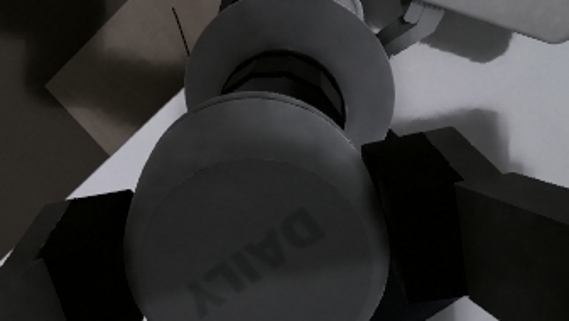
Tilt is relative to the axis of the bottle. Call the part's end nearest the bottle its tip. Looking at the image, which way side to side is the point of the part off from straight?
Left
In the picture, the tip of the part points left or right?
left
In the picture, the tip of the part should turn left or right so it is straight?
right
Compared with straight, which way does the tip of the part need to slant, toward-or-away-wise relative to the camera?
Toward the camera
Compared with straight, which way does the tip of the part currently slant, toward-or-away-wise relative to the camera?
Away from the camera
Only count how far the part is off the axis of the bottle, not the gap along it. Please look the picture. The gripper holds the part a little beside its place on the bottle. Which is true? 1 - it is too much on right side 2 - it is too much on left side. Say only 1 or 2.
2
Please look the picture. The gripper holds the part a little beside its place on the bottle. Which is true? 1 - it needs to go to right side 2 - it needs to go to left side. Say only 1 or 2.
1
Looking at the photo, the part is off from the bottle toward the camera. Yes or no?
Yes
